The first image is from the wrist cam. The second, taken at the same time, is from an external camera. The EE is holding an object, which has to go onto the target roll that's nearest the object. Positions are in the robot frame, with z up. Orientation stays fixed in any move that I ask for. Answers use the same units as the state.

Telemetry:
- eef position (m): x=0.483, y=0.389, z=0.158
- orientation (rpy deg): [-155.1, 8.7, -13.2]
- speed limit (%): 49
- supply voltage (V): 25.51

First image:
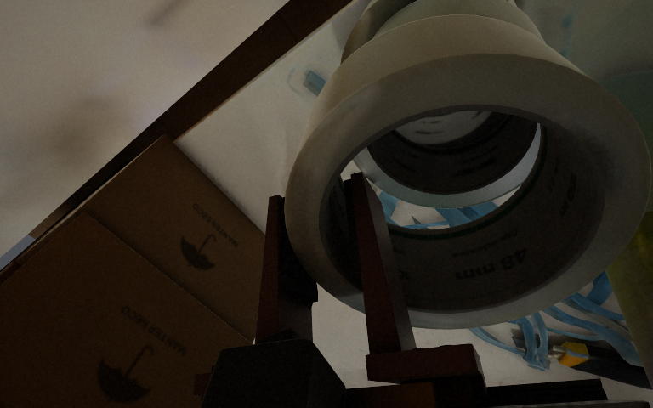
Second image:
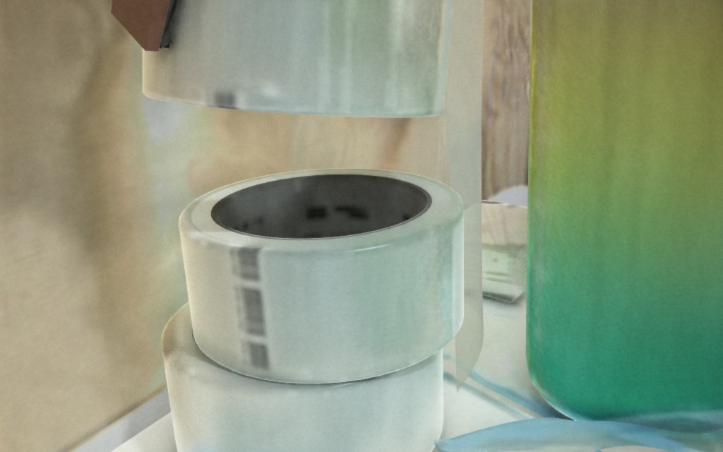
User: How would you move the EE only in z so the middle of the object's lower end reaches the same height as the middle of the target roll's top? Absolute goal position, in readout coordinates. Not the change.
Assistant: x=0.483, y=0.389, z=0.122
